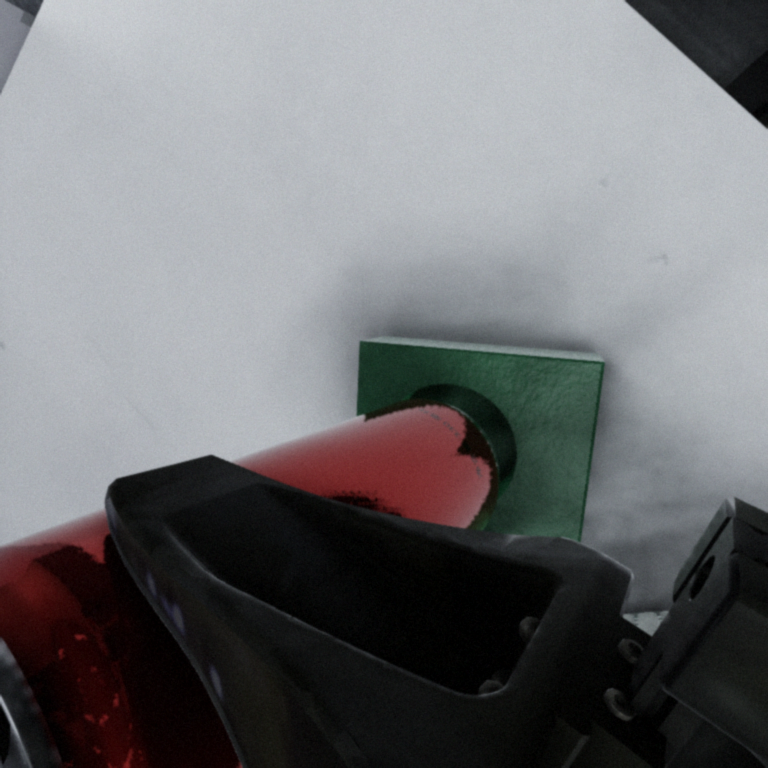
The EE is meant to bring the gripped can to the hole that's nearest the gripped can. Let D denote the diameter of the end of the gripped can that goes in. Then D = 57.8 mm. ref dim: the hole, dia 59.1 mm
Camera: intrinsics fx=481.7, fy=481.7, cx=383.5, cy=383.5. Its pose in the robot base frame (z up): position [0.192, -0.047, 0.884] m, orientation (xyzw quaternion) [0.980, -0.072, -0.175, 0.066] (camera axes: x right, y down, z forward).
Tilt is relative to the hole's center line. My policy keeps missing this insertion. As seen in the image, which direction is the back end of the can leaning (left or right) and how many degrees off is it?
Left, 12 degrees
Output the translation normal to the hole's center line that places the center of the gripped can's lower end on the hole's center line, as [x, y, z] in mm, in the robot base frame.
[0.0, 0.1, 0.0]
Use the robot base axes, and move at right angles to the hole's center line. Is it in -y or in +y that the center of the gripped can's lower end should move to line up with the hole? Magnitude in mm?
0.1 mm +y
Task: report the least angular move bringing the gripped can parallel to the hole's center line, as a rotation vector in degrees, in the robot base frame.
[1, 12, 0]
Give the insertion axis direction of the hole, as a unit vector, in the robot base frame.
[0.00, 0.00, -1.00]
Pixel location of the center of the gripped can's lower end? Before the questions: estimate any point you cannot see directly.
[435, 465]
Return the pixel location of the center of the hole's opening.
[446, 450]
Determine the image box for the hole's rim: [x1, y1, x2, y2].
[382, 384, 516, 515]
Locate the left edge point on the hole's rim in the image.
[382, 444]
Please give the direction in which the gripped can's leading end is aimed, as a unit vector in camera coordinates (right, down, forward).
[0.53, -0.15, 0.84]
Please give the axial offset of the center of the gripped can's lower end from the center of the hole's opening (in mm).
20.6
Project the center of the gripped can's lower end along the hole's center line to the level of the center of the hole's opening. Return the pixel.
[446, 451]
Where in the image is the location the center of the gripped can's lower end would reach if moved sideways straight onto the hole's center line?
[435, 465]
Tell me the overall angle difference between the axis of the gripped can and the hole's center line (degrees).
12
